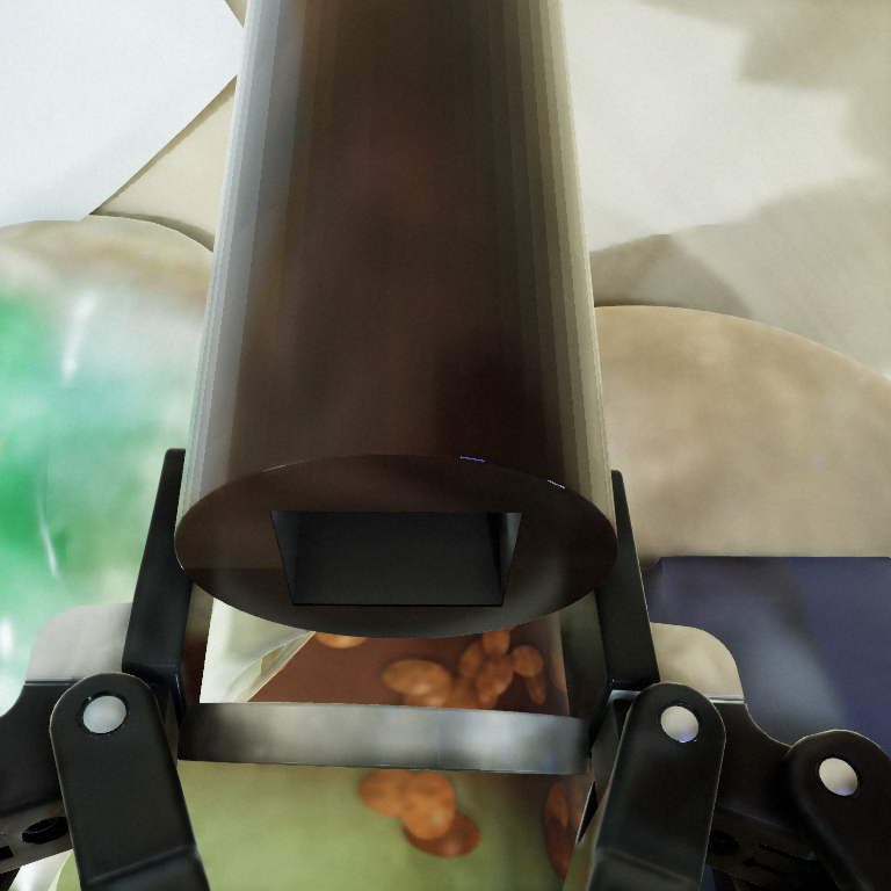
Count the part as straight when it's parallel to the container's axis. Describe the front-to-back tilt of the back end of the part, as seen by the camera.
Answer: Leaning away from the camera

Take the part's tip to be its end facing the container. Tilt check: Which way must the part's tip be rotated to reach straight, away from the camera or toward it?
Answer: The tip must be rotated 13.7° away from the camera.

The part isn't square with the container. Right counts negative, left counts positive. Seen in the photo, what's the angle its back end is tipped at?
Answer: 1.7°

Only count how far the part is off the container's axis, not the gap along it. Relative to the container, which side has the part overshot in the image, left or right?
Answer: Left

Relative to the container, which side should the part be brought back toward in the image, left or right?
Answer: Right

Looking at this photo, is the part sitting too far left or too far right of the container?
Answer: It's sitting too far left.

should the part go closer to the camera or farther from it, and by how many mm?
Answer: closer to the camera, 26 mm

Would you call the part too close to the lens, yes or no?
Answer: No

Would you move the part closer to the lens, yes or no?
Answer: Yes
